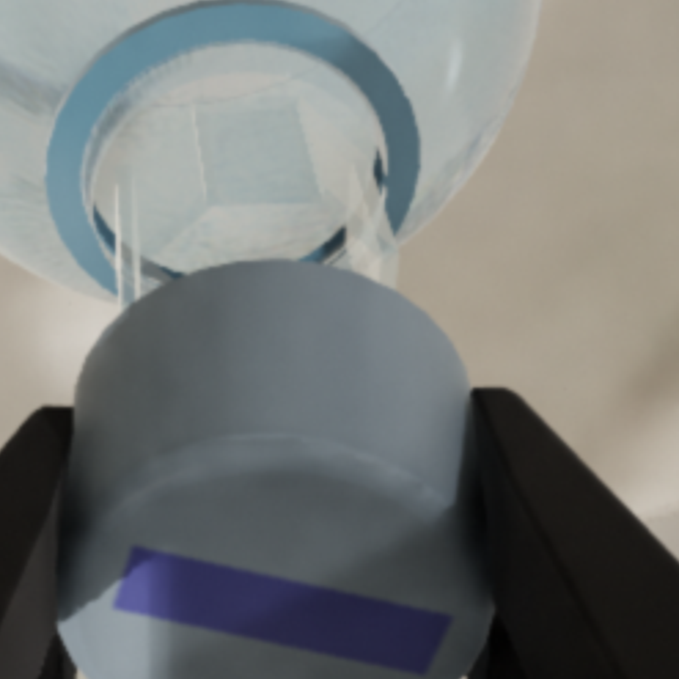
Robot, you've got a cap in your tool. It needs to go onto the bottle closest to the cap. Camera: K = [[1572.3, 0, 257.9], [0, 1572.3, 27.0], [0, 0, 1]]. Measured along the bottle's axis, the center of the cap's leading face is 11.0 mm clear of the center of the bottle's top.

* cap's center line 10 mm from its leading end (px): [273, 527]
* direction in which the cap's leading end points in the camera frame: [0.01, -0.47, 0.88]
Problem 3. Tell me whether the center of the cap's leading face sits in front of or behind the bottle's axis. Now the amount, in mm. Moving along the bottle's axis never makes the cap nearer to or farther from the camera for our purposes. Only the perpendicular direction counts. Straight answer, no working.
behind, 2.0 mm
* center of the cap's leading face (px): [273, 421]
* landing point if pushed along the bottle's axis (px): [256, 326]
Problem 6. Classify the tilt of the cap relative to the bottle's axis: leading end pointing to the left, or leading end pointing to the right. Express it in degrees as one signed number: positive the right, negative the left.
7
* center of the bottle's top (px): [259, 304]
